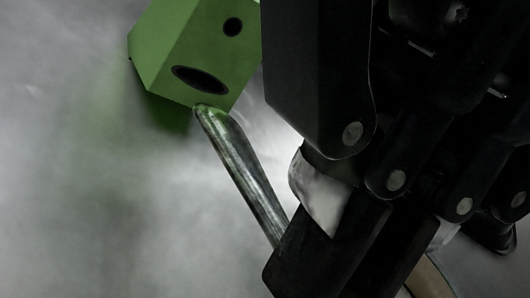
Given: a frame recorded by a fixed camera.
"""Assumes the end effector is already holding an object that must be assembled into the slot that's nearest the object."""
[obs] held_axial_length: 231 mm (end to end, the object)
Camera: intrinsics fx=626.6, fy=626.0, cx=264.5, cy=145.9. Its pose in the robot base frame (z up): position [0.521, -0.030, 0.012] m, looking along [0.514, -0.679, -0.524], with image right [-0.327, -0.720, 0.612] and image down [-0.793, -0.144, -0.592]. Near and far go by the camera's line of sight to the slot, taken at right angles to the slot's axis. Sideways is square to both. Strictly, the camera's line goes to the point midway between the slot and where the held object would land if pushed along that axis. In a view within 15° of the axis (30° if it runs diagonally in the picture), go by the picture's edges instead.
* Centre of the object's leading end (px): (210, 106)
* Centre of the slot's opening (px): (200, 80)
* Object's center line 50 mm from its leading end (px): (254, 186)
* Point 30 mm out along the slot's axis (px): (224, 117)
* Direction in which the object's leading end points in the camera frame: [-0.35, -0.57, 0.74]
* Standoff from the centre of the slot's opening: 15.9 mm
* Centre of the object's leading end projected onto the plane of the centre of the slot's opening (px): (198, 87)
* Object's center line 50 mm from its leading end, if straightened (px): (256, 179)
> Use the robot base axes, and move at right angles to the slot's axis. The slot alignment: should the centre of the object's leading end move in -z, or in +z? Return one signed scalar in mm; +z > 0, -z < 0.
2.9
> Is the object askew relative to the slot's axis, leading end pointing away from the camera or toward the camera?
Toward
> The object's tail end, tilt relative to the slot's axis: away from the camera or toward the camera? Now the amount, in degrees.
Away, 2°
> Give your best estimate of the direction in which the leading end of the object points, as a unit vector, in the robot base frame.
[0.95, -0.17, -0.26]
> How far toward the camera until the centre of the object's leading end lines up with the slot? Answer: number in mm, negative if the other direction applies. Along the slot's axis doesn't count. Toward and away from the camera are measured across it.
2.3
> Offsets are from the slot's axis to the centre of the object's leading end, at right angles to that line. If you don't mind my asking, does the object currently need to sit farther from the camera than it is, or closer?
closer
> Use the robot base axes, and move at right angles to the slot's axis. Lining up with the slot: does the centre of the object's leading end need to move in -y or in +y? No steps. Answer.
+y
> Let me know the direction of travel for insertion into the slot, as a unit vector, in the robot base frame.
[0.93, -0.18, -0.31]
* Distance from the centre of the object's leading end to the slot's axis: 3.2 mm
